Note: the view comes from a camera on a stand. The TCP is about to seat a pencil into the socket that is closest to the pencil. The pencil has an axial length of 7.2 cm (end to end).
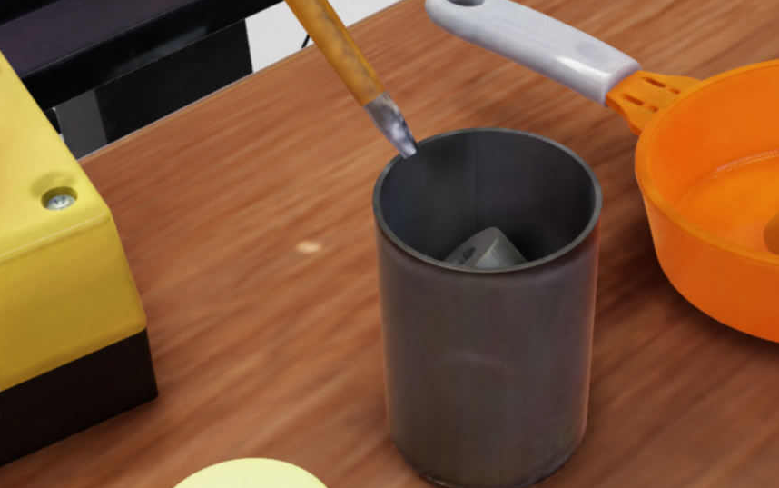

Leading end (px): [412, 153]
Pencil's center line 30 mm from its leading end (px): [320, 21]
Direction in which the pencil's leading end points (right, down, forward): [0.57, 0.80, 0.21]
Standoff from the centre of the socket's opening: 22.2 mm
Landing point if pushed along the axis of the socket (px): [486, 238]
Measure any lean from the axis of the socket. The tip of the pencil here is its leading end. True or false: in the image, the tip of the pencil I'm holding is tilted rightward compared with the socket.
False
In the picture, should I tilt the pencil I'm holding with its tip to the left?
No
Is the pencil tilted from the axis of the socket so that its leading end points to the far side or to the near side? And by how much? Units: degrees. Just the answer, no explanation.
Near side, 1 degree
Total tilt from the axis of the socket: 7 degrees
